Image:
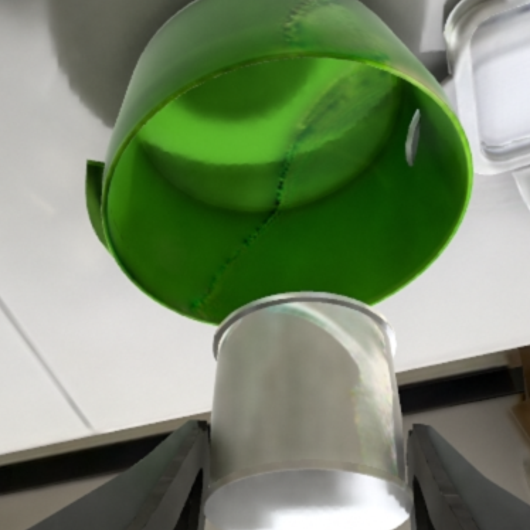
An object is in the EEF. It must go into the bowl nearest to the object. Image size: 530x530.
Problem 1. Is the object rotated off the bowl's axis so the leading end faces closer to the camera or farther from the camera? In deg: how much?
2.6 degrees closer

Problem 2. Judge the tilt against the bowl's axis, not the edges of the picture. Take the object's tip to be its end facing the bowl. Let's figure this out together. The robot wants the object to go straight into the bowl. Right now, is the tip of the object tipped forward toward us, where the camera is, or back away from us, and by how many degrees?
Forward toward us, 2.6 degrees.

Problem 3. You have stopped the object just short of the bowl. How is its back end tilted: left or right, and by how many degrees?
Left, 7.9°

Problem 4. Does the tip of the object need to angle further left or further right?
Further left

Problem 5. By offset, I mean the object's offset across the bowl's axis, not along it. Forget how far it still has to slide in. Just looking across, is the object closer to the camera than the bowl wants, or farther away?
farther away

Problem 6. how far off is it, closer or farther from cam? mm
farther, 23 mm

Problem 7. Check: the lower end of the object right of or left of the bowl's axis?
Left

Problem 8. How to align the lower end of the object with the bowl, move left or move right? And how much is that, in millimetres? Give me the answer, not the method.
3 mm right

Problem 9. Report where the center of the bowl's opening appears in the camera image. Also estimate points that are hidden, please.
(291, 217)

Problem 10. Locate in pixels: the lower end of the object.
(304, 344)

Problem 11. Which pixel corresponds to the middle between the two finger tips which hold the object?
(308, 441)

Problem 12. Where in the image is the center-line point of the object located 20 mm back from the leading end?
(305, 411)

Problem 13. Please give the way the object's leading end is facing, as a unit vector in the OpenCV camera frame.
[0.00, -0.79, 0.62]

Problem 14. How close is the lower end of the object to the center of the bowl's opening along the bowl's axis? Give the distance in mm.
25 mm

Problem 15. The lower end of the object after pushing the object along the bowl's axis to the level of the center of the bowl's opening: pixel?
(291, 275)

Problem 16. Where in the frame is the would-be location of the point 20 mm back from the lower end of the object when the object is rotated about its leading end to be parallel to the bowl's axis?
(315, 408)
